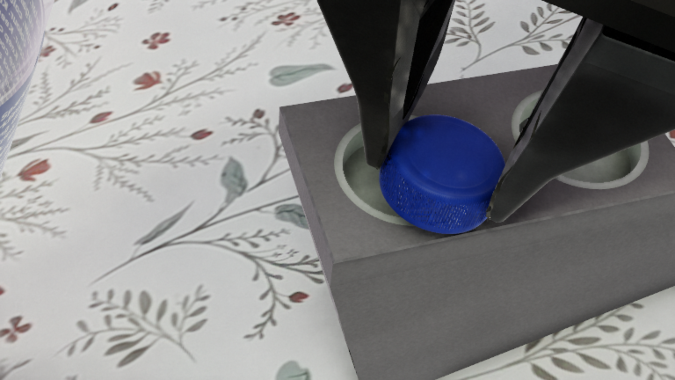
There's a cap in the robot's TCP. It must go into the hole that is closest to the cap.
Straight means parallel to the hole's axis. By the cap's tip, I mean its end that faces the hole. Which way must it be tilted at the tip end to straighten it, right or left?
right
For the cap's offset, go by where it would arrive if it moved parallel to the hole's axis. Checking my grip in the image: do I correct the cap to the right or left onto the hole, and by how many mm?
Left, 8.6 mm
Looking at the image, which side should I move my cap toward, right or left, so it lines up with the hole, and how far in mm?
Left, 8.6 mm
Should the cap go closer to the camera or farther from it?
Farther
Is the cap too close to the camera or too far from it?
Too close
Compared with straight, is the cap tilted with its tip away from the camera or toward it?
It's tilted with its tip toward the camera.
